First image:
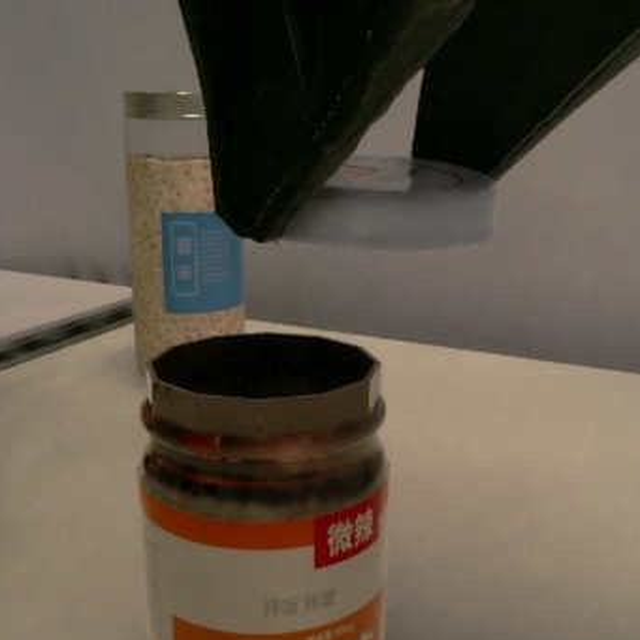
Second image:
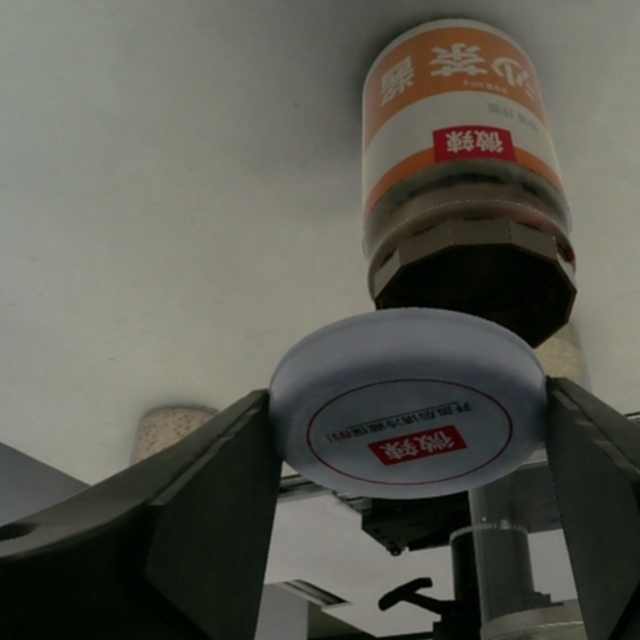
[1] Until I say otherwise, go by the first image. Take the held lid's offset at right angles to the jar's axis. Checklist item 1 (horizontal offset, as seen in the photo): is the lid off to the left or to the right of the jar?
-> Right
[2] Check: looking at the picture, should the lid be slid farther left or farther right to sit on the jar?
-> Farther left
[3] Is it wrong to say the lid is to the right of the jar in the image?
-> No
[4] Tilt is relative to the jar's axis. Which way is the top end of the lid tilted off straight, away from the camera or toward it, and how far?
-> Toward the camera, 3 degrees
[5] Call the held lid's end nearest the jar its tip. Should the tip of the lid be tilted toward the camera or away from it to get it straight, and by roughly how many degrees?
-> Toward the camera, 3°
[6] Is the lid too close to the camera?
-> No.
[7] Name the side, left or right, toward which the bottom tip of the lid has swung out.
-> left
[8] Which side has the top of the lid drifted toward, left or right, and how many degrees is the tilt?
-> Right, 3°
